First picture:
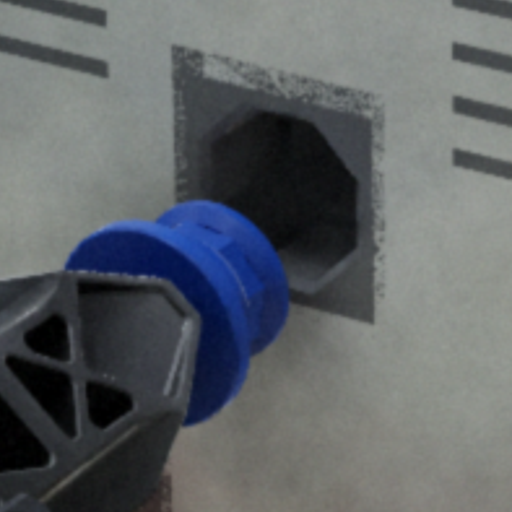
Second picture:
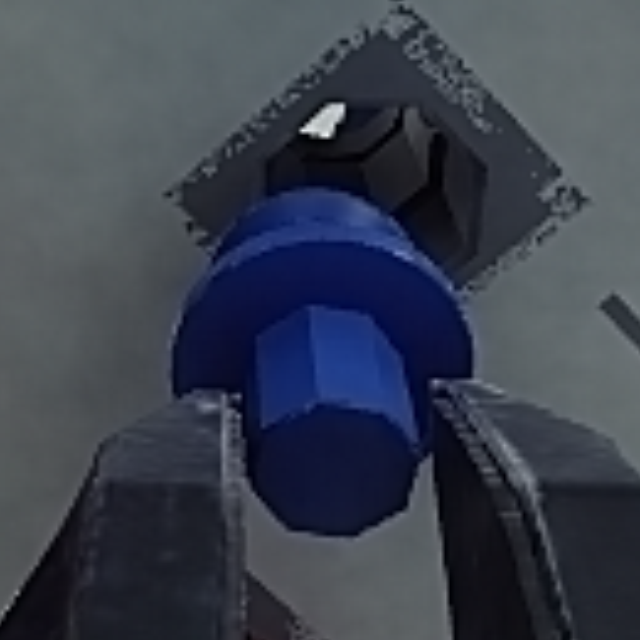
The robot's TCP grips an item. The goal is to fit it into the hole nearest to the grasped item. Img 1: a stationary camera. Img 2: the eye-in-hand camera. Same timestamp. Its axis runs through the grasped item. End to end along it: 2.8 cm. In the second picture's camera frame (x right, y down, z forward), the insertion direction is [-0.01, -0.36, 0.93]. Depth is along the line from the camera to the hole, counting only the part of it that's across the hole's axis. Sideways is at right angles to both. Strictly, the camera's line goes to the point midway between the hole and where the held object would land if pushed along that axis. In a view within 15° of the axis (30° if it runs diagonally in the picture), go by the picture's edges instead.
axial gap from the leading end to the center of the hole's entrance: 0.0076 m
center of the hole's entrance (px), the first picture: (279, 196)
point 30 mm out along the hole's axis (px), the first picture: (118, 298)
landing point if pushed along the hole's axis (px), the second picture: (304, 237)
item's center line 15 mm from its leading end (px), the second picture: (322, 368)
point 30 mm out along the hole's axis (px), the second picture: (415, 378)
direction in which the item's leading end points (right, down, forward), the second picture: [0.00, -0.38, 0.92]
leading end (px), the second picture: (310, 274)
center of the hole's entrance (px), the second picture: (366, 206)

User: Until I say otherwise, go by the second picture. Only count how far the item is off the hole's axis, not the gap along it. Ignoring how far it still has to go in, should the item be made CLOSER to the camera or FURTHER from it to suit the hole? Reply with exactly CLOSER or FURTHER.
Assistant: CLOSER

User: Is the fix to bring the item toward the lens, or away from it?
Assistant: Toward the lens, 1.7 mm.
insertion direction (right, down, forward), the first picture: [0.60, -0.36, 0.72]
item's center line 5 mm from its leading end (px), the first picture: (202, 289)
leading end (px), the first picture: (228, 271)

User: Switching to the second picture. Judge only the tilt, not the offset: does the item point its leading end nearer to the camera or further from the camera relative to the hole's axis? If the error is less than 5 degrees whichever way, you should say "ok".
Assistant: ok

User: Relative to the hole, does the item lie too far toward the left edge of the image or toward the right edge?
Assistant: It lies too far toward the left edge.

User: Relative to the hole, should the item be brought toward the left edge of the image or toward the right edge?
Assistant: It should be brought toward the right edge.
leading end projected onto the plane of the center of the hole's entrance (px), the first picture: (268, 245)
